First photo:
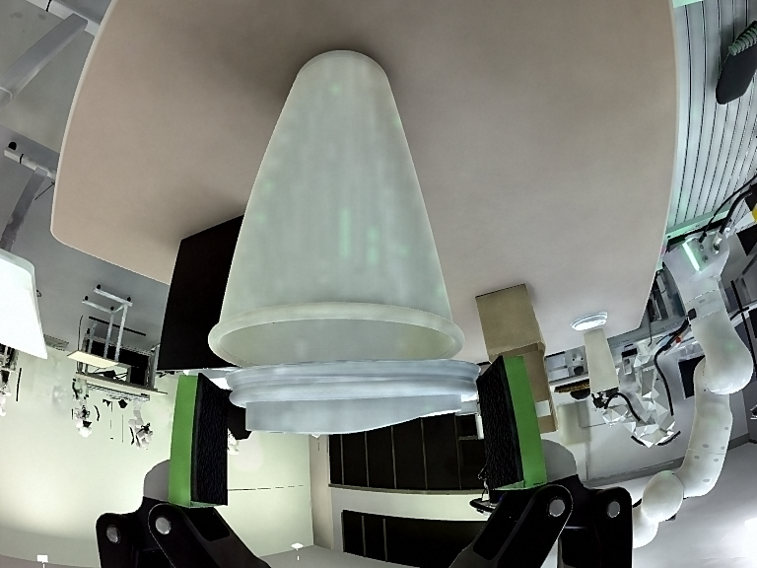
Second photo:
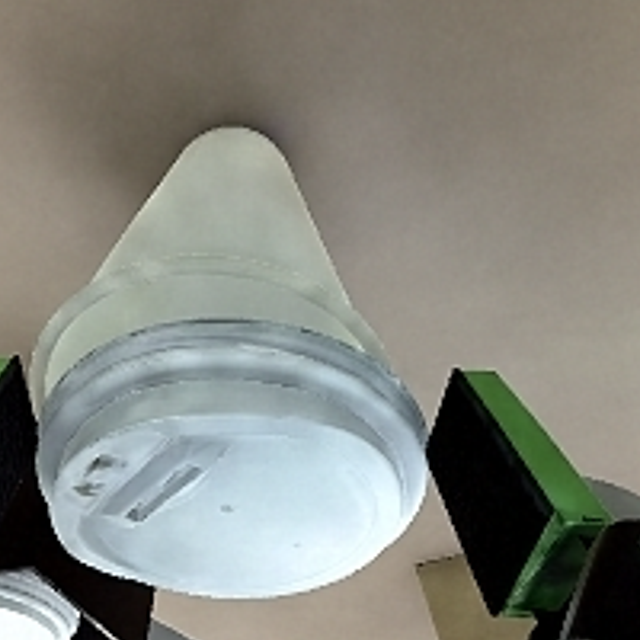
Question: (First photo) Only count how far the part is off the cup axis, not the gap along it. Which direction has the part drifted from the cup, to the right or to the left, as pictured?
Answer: It has drifted to the right.

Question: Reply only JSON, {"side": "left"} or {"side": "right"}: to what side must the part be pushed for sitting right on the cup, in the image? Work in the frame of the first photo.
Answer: {"side": "left"}

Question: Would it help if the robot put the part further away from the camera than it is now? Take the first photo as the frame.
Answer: No
